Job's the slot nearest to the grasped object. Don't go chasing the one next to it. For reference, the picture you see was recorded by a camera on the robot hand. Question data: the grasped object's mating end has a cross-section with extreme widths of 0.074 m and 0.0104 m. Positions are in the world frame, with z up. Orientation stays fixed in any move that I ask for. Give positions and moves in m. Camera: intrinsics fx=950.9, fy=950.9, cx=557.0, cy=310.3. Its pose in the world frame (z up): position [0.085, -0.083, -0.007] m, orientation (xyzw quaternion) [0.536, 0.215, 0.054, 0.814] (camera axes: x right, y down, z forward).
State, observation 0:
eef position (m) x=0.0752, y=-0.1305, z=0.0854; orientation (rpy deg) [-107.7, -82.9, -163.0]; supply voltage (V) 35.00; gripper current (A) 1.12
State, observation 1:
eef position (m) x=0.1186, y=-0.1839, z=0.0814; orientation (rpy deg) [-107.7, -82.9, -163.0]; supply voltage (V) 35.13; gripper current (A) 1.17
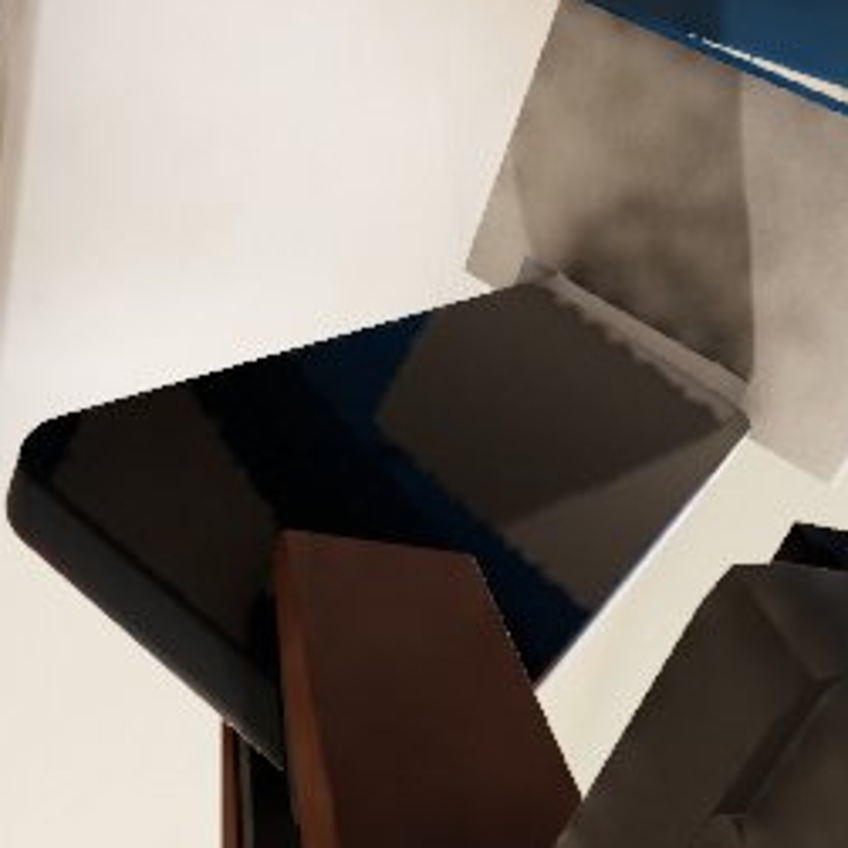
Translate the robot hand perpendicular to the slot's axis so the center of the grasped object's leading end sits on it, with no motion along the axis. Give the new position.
x=0.1141, y=-0.1890, z=0.0760

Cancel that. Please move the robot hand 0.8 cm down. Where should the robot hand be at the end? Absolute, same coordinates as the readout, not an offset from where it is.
x=0.1186, y=-0.1839, z=0.0734

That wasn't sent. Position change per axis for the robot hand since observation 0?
x=0.0434, y=-0.0534, z=-0.0040
